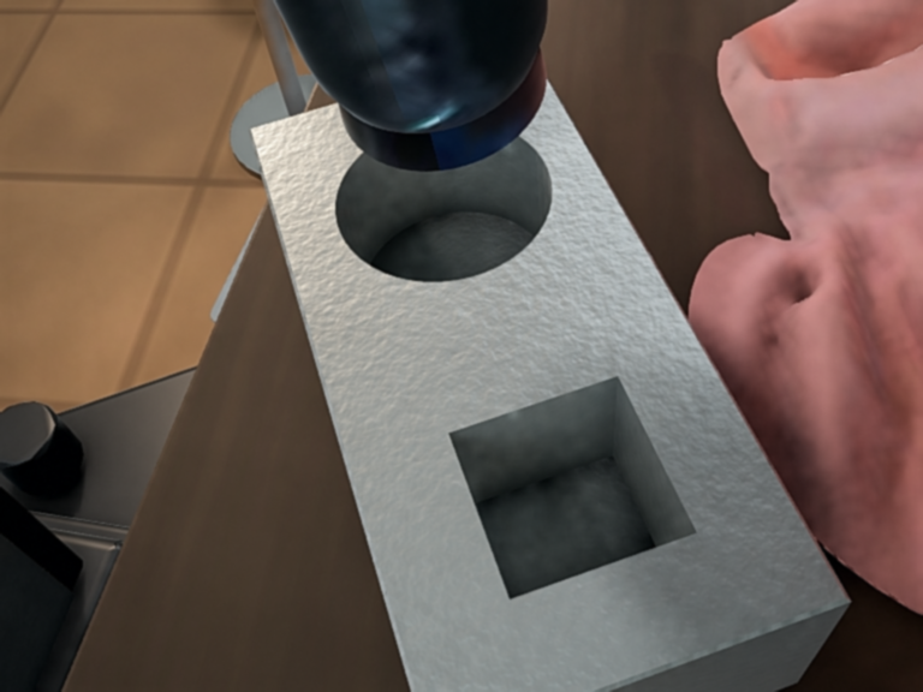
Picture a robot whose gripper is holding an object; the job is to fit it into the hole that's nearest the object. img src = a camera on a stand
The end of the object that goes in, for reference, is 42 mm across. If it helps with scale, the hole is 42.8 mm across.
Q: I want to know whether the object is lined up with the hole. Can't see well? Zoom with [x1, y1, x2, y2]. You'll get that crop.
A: [230, 0, 630, 400]
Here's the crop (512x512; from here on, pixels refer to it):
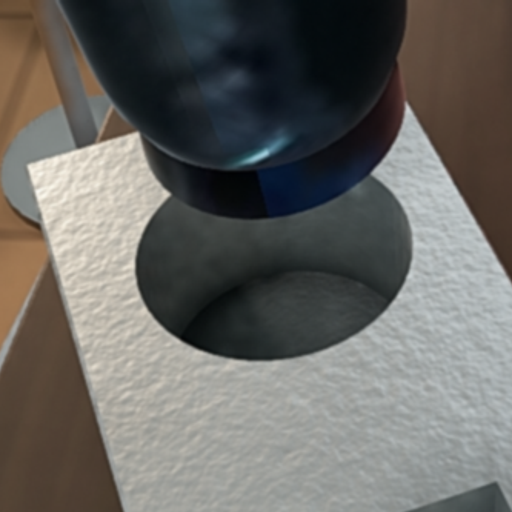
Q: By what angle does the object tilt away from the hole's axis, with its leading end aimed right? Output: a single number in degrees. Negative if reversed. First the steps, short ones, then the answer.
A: Leading end at x=273, y=118
10 mm back along its center line: x=259, y=65
If it were straight, that would be at x=264, y=60
The difference has a component of 6.3 px left
At about 7.55 px/mm, that's 6.3 / 7.55 = 0.8 mm
Its back end leans asin(0.8 / 10) = 5° that way, so its leading end points right
Answer: 5
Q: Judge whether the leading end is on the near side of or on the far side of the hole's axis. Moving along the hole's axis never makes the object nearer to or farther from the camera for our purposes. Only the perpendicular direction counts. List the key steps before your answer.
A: Leading end at x=273, y=118, hole at x=272, y=250
Gap along the axis ≈ 23.5 mm
Pushed straight in, it lands at x=290, y=235
Its miss has a component of 12.2 px to the far side
Scale that way ≈ 4.77 px/mm
Offset = 12.2 / 4.77 = 2.6 mm
Answer: far side
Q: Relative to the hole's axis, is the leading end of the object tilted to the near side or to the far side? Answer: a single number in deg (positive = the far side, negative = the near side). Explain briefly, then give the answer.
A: Leading end at x=273, y=118
10 mm back along its center line: x=259, y=65
If it were straight, that would be at x=264, y=60
The difference has a component of 3.9 px to the near side
At about 4.94 px/mm, that's 3.9 / 4.94 = 0.8 mm
Its back end leans asin(0.8 / 10) = 5° that way, so its leading end points to the far side
Answer: 5
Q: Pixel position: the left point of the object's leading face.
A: x=144, y=147
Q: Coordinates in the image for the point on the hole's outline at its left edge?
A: x=135, y=272
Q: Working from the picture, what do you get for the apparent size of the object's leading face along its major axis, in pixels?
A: 268 px
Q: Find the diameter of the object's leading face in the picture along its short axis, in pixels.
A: 196 px
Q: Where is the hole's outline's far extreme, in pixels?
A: x=258, y=154
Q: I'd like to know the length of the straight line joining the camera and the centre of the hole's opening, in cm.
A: 19.5 cm
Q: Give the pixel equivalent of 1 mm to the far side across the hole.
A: 4.8
